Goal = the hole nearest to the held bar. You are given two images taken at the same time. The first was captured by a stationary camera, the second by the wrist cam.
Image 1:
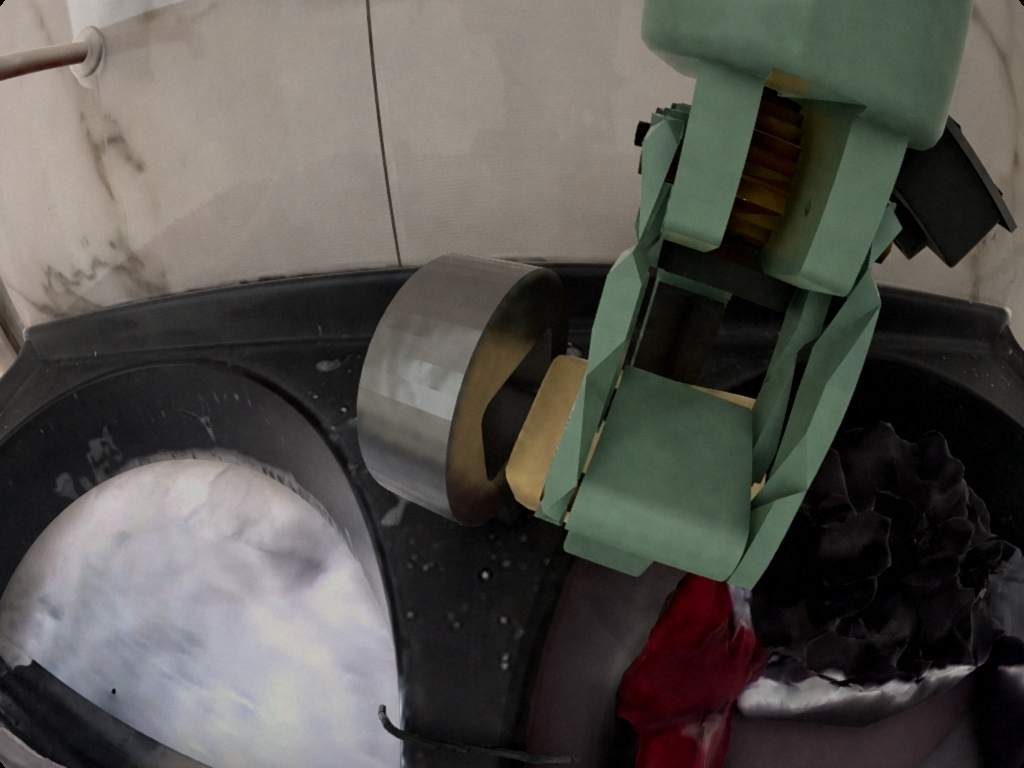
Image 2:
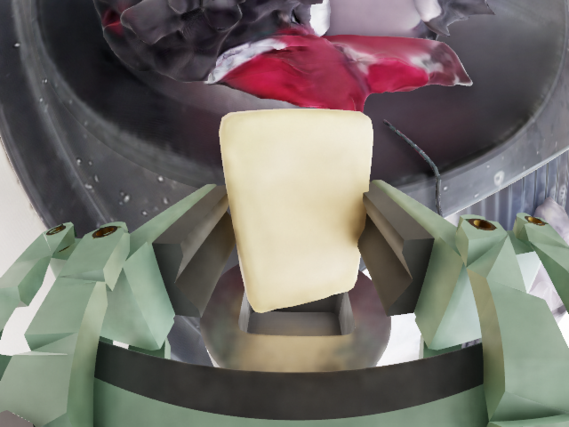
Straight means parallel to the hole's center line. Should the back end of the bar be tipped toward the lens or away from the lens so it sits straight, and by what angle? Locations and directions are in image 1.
Toward the lens, 2°
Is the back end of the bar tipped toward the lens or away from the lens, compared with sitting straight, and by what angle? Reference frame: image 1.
Away from the lens, 2°
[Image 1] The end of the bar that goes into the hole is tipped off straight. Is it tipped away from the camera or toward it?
toward
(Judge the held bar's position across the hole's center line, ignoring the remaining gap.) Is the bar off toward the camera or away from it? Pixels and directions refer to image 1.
away
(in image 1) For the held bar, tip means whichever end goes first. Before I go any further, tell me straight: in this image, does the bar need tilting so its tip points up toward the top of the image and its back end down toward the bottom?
Yes
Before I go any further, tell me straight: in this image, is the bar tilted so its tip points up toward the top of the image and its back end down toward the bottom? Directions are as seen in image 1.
No
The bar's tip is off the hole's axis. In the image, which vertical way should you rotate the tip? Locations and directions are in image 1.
Up
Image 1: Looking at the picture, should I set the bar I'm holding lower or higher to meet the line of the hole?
higher
